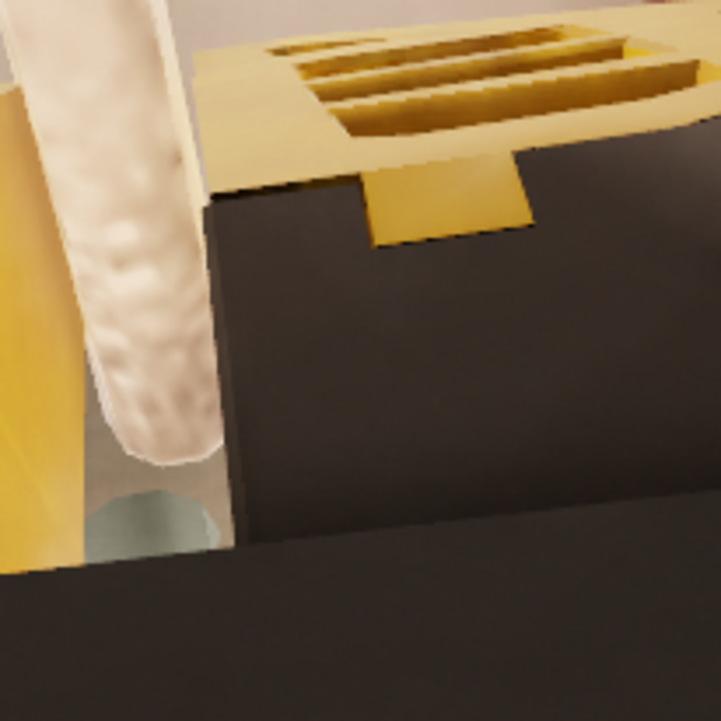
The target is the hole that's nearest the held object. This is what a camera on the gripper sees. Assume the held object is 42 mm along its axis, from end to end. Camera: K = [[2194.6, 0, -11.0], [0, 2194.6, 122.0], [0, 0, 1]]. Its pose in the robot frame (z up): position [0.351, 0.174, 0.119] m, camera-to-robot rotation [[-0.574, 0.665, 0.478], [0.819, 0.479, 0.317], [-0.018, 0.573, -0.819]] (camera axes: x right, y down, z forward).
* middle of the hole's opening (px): (143, 546)
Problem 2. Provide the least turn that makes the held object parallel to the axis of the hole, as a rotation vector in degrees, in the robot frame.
[5, -5, 1]
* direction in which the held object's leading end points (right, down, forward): [0.20, 0.73, 0.65]
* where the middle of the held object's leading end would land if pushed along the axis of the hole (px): (211, 570)
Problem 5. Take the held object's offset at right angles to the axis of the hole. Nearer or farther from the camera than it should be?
nearer
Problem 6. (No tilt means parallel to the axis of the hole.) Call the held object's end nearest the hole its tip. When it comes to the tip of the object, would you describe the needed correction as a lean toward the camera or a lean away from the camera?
Toward
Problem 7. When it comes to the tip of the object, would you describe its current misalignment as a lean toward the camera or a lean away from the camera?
Away
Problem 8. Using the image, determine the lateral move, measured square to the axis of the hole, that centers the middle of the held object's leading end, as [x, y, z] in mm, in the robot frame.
[3.0, -2.8, -2.8]
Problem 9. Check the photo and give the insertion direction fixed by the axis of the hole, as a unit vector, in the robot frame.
[0.68, 0.74, 0.00]
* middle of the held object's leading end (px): (178, 422)
